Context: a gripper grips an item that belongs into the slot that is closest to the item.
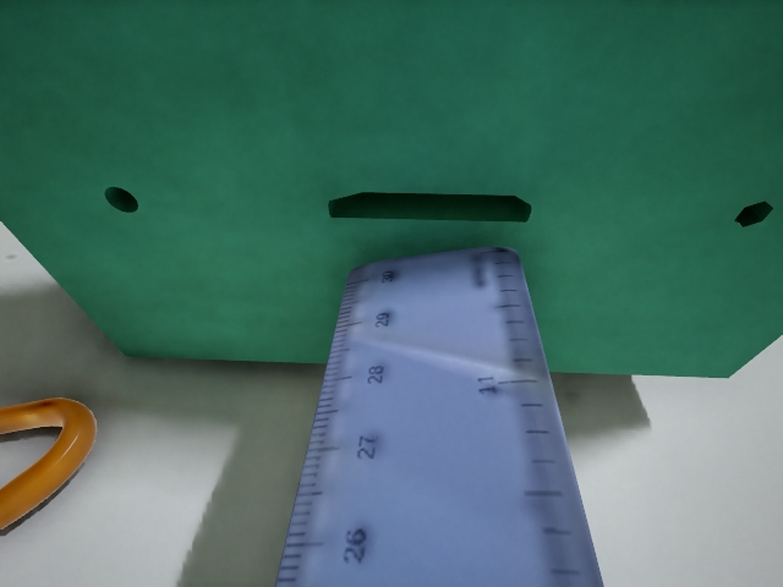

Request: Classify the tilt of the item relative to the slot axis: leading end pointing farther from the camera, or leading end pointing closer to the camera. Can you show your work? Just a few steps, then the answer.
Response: Leading end at [427, 255]
30 mm back along its center line: [424, 402]
If it were straight, that would be at [430, 410]
The difference has a component of 7.8 px closer to the camera
At about 3.52 px/mm, that's 7.8 / 3.52 = 2.2 mm
Its tail end leans asin(2.2 / 30) = 4° that way, so its leading end points farther from the camera
=> farther
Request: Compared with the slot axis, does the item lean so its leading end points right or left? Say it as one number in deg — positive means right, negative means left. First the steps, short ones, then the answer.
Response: Leading end at [427, 255]
30 mm back along its center line: [424, 402]
If it were straight, that would be at [430, 410]
The difference has a component of 5.3 px left
At about 7.76 px/mm, that's 5.3 / 7.76 = 0.7 mm
Its tail end leans asin(0.7 / 30) = 1° that way, so its leading end points right
=> 1
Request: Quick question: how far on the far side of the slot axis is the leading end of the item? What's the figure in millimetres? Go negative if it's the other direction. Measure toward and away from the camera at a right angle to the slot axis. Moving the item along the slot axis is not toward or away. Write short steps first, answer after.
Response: Leading end at [427, 255], slot at [429, 207]
Gap along the axis ≈ 2.1 mm
Pushed straight in, it lands at [426, 248]
Its miss has a component of 40.9 px farther from the camera
Scale that way ≈ 4.46 px/mm
Offset = 40.9 / 4.46 = 9.2 mm
=> 9.2
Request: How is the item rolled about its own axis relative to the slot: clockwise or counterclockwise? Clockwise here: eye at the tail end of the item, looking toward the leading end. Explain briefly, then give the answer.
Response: Across its leading end, its midline runs from [350, 267] to [510, 243]
Matched to the slot, that would run from [346, 252] to [509, 259]
So it's rolled about 14° counterclockwise
=> counterclockwise
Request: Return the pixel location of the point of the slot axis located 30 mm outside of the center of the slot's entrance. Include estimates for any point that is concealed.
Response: [433, 359]
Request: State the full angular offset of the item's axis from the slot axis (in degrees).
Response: 4°
